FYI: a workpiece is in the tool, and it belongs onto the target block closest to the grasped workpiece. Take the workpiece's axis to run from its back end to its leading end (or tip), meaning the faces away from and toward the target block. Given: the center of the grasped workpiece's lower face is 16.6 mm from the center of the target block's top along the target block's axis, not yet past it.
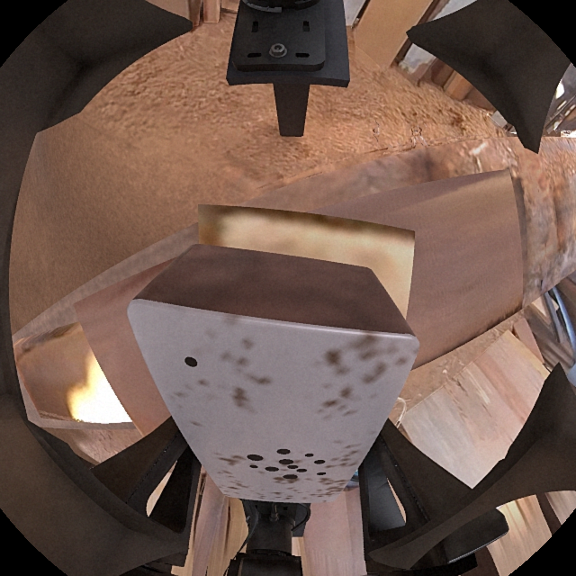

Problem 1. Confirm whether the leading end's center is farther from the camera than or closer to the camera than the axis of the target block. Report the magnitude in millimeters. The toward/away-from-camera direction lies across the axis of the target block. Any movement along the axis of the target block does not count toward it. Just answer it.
farther, 6.7 mm
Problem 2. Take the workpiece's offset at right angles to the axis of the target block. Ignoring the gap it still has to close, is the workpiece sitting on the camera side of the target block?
No
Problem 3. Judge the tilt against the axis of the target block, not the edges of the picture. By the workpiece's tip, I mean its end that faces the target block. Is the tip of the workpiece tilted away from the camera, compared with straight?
No
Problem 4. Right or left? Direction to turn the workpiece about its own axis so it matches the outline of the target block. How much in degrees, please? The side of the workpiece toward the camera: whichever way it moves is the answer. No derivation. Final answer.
left, 1°
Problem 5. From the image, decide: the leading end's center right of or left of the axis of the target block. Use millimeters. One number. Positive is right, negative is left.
-11.5
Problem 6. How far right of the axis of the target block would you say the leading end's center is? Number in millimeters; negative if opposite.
-11.5
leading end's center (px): (280, 388)
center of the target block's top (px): (305, 356)
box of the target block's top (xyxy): [197, 207, 415, 445]
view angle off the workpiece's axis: 50°
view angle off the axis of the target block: 30°
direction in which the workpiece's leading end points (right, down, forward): [0.02, -0.46, 0.89]
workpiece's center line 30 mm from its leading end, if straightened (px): (277, 438)
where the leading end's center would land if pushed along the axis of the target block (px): (282, 368)
